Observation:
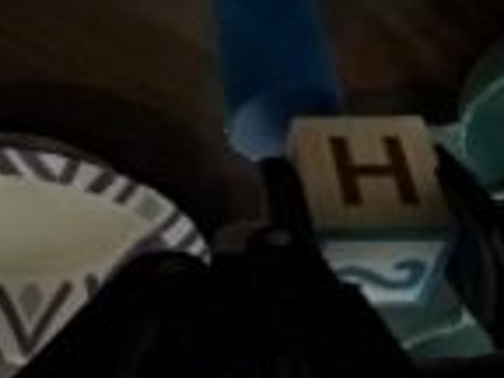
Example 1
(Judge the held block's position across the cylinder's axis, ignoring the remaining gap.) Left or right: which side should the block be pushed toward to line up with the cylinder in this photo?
left

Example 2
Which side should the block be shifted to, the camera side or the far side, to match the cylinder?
The camera side, 4.5 mm.

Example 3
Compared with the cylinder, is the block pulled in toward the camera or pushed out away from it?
Pushed out

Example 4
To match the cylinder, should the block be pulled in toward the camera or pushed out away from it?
Pulled in

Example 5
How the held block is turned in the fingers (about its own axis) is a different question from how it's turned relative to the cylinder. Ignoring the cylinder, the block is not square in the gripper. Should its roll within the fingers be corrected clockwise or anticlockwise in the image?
Anticlockwise

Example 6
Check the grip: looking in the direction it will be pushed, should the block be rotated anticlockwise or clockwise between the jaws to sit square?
It should be rotated anticlockwise between the jaws.
